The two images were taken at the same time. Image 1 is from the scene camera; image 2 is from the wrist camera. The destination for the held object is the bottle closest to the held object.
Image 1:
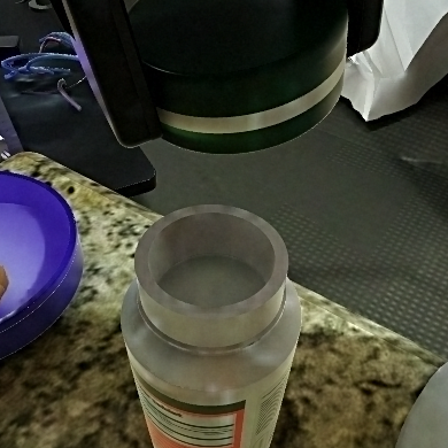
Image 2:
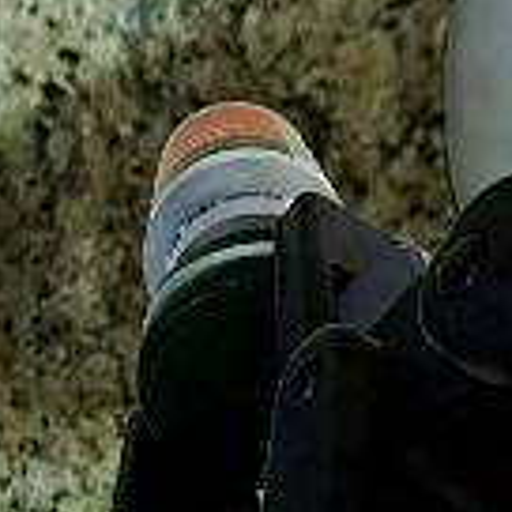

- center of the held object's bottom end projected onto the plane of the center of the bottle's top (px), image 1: [232, 229]
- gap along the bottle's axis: 39 mm
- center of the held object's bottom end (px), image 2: [270, 336]

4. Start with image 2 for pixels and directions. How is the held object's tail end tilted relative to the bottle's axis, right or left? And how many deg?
left, 6°

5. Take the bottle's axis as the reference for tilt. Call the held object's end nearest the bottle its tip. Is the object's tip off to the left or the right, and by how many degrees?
The right, 6°

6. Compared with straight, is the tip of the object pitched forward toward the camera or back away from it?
The tip is pitched forward toward the camera.

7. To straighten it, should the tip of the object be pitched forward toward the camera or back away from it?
The tip should be pitched back away from the camera.
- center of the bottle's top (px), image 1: [212, 255]
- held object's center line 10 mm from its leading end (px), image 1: [232, 33]
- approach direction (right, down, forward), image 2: [-0.04, -0.32, 0.95]
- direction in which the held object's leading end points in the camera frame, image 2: [0.04, -0.48, 0.87]
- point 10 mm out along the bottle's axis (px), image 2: [260, 319]
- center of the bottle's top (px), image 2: [257, 298]
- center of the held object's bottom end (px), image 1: [238, 84]
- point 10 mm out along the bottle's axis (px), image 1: [212, 225]
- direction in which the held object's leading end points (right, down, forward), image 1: [0.12, 0.55, 0.83]
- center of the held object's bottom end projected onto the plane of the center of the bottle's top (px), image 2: [253, 251]

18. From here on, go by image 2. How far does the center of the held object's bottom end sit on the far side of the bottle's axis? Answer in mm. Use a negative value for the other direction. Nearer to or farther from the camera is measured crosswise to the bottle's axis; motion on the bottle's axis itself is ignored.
-10

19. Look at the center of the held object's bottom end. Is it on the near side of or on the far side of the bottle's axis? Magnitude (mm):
near side, 10 mm
